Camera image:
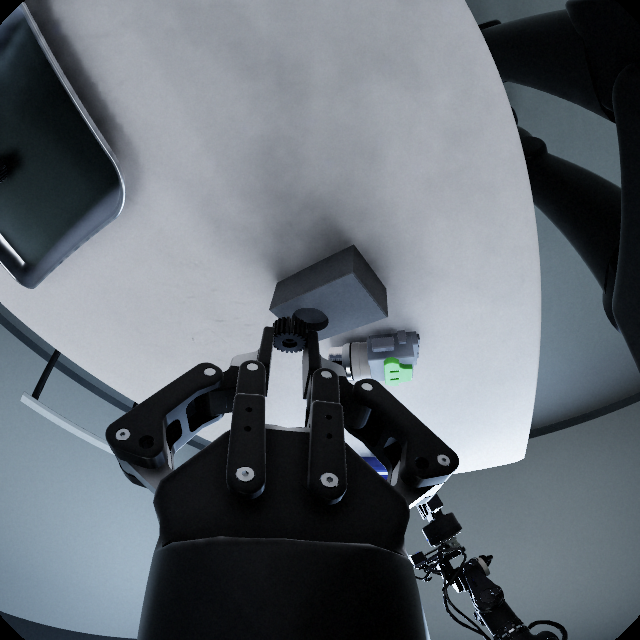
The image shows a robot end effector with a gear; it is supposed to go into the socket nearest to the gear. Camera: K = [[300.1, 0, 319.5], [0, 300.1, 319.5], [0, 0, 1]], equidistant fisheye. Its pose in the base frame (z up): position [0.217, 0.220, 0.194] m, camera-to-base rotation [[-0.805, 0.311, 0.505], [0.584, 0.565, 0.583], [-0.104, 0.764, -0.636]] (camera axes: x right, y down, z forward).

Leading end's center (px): x=290, y=327
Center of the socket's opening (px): x=310, y=320
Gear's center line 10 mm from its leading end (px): x=289, y=340
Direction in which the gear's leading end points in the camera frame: [0.01, -0.78, 0.63]
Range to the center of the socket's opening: 18.8 cm
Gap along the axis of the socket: 10.4 mm
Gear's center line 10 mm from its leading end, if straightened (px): x=287, y=340
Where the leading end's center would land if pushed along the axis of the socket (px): x=293, y=313
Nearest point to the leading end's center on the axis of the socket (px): x=308, y=333
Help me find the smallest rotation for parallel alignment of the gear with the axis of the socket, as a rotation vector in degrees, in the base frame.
[4, 4, 0]
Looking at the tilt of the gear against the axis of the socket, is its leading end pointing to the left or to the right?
Left
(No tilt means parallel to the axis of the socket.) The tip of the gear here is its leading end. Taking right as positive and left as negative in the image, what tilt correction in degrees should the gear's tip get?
6°
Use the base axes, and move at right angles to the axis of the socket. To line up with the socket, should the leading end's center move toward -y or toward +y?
+y
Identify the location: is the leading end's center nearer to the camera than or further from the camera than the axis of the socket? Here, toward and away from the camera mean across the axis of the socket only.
Nearer
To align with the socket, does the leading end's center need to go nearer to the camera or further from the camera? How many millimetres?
3.0 mm further
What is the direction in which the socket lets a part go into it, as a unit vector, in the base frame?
[0.00, 0.00, -1.00]
